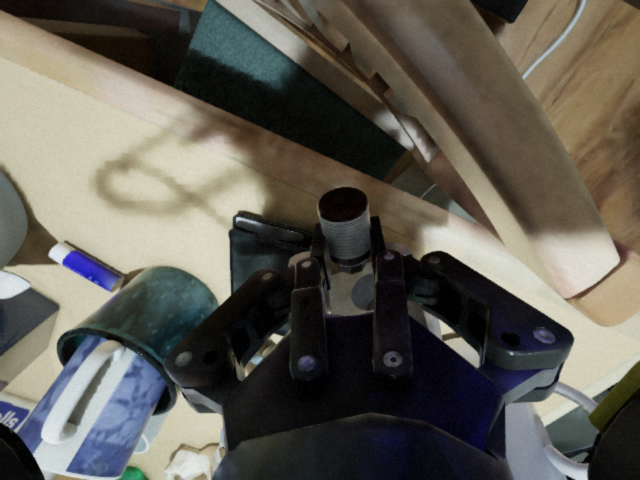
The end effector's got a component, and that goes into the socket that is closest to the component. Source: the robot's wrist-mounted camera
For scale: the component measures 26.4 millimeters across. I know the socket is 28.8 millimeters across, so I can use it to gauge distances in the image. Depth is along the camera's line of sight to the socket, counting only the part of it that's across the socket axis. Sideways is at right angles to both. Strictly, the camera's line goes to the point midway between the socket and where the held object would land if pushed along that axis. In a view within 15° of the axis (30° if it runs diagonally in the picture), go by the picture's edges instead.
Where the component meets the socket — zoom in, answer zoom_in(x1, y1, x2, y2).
zoom_in(250, 180, 420, 350)
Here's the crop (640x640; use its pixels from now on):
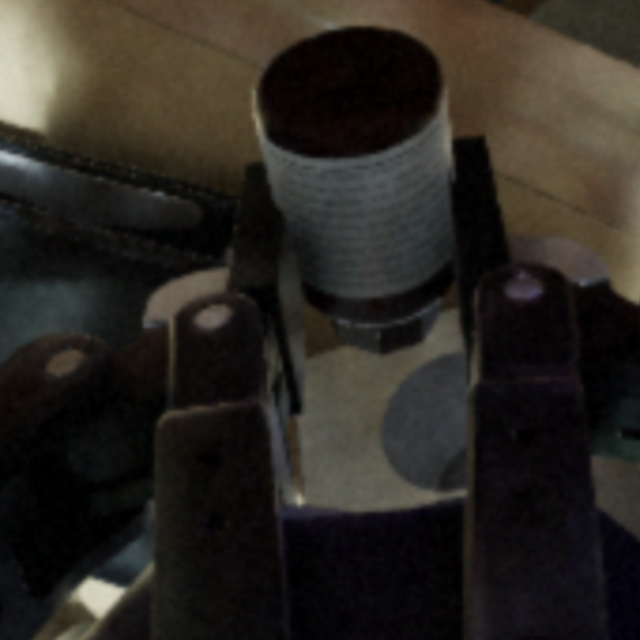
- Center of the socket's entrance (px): (456, 418)
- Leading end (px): (384, 313)
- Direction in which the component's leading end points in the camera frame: [0.18, 0.73, 0.66]
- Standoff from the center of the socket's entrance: 32.7 mm
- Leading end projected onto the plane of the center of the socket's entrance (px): (455, 416)
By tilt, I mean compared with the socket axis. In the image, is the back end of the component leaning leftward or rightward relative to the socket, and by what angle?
Rightward, 17°
